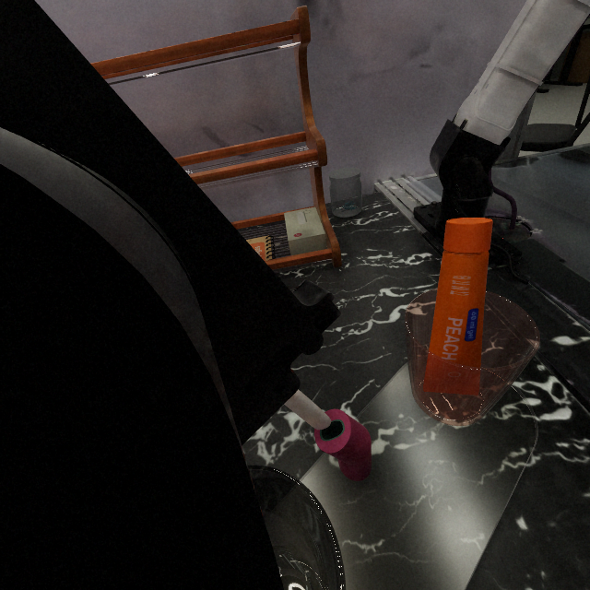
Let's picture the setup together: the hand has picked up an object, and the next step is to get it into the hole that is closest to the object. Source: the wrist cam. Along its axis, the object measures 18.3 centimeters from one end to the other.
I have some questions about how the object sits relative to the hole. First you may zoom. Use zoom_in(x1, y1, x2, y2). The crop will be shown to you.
zoom_in(260, 370, 360, 470)
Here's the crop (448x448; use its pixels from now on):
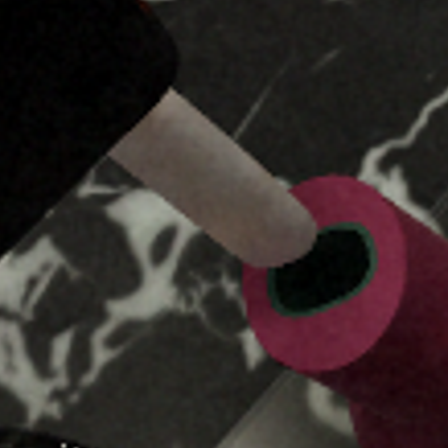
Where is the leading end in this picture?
(294, 252)
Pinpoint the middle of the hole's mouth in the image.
(320, 269)
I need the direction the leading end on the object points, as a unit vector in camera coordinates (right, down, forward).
[0.58, 0.66, 0.47]
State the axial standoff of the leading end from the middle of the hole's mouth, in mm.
2.3
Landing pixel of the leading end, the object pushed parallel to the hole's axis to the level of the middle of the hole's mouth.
(302, 257)
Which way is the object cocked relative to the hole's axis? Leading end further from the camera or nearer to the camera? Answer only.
Nearer
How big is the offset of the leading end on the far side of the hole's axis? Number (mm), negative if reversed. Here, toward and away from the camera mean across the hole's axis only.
+3.9
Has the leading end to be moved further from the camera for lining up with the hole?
No
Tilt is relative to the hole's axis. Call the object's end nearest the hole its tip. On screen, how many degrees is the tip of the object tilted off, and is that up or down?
6.0°, down
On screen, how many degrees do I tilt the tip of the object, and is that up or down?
6.0°, up
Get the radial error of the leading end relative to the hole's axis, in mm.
3.9
